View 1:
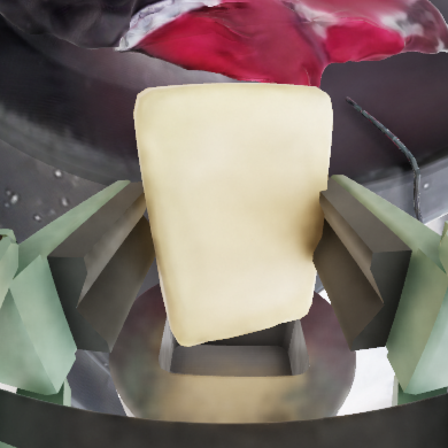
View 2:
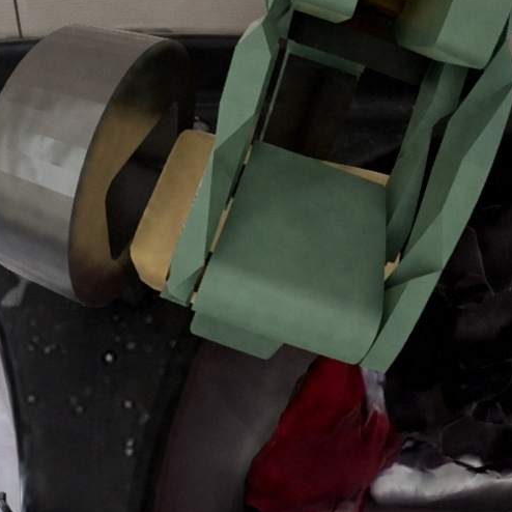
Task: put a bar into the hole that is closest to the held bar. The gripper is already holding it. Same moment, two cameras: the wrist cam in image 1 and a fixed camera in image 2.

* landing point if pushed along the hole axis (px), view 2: (146, 202)
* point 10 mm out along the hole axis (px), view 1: (235, 316)
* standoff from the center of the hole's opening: 4 mm
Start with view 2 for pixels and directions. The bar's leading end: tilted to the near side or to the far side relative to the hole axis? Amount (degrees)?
2° to the near side
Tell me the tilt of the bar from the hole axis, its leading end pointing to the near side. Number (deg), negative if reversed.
2
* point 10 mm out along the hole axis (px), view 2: (177, 188)
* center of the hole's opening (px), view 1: (234, 337)
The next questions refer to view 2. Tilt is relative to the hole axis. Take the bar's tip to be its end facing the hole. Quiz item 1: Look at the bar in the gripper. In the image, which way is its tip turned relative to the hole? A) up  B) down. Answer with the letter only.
B
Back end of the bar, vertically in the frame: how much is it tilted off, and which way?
2°, up
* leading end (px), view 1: (234, 308)
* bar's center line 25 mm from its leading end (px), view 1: (233, 247)
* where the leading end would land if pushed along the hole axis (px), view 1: (234, 316)
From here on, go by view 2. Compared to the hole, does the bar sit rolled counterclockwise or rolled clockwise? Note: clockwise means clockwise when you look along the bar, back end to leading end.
counterclockwise
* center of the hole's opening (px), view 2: (146, 178)
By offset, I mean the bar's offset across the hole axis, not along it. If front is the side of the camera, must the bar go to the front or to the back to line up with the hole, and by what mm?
To the front, 7 mm.
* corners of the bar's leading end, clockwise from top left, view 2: (178, 126), (183, 172), (138, 281), (124, 250)
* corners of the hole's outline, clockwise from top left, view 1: (169, 303), (296, 305), (312, 374), (154, 372)
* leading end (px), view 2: (158, 205)
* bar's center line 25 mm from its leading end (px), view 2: (235, 228)
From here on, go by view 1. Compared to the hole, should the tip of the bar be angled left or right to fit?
Left.
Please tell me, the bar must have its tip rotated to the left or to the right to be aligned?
To the left.
